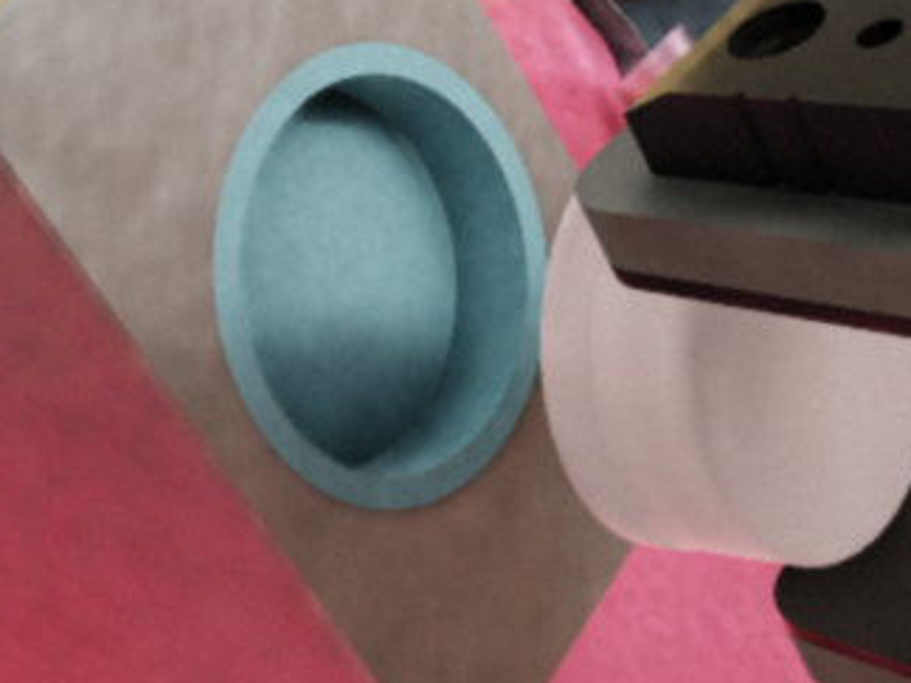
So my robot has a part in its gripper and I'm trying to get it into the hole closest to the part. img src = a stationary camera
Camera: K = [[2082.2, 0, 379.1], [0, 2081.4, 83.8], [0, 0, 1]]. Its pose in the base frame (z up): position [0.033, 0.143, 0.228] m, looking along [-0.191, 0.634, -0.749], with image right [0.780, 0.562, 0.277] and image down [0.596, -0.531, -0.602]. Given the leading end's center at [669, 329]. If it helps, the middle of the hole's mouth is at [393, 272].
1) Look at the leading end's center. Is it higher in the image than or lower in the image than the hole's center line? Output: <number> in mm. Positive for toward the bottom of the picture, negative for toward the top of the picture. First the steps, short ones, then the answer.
Leading end at [669, 329], hole at [393, 272]
Gap along the axis ≈ 26.6 mm
Pushed straight in, it lands at [422, 339]
Its miss has a component of 68.2 px toward the bottom of the picture
Scale that way ≈ 11.82 px/mm
Offset = 68.2 / 11.82 = 5.8 mm
Answer: 5.8
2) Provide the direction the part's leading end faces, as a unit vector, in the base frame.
[-0.69, 0.00, -0.72]
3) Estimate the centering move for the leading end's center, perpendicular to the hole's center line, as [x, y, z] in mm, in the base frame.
[-5.2, 0.7, 4.0]
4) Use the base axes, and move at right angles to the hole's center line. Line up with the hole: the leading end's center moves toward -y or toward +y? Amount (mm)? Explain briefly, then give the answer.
Move toward the bottom of the picture ≈ -5.8 mm, along [0.66, -0.56, -0.50]
Move further from the camera ≈ -3.1 mm, along [0.45, 0.83, -0.34]
y: -5.8 × -0.56 + -3.1 × 0.83 = 0.7 mm
Answer: +y, 0.7 mm
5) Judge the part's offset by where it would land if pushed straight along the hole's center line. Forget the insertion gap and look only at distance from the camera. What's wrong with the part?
Too far from the camera.
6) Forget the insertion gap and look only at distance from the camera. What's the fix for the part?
Move it toward the camera.
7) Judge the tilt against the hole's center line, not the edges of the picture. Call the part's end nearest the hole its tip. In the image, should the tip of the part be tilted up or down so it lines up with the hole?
down
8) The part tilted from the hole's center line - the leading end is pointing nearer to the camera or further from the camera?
Nearer
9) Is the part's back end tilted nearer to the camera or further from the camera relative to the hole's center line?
Further
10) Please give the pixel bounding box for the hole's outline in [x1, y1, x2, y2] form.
[239, 74, 527, 476]
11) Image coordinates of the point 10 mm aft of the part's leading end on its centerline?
[783, 337]
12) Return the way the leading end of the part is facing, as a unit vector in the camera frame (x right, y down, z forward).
[-0.74, 0.02, 0.67]
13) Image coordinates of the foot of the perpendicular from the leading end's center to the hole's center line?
[638, 254]
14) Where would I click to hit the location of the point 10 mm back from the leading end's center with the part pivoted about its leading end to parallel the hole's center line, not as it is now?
[778, 324]
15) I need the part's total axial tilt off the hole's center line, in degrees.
7°
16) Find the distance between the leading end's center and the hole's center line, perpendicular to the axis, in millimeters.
6.5 mm
